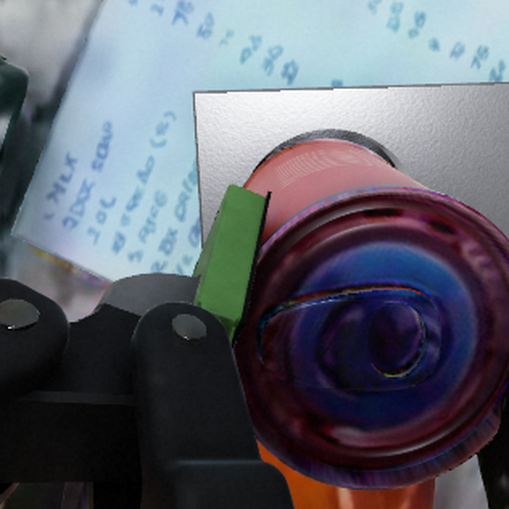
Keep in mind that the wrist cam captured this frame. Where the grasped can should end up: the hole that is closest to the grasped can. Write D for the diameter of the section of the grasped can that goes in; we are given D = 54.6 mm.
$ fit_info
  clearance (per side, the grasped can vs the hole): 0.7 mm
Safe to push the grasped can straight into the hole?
No. Shift the grasped can 3 mm right and 2 mm up in the image. Then push it straight in.
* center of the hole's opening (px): (330, 220)
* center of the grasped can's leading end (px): (323, 229)
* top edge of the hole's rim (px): (330, 128)
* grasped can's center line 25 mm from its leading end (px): (335, 250)
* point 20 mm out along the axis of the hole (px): (339, 233)
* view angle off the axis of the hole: 12.5°

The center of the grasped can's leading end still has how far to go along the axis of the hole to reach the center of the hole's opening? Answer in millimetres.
Can't tell exactly when looking along the axis: probably 0 to 18 mm. A side view would settle it.
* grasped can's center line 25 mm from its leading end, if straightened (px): (334, 248)
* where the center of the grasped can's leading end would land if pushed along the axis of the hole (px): (321, 226)
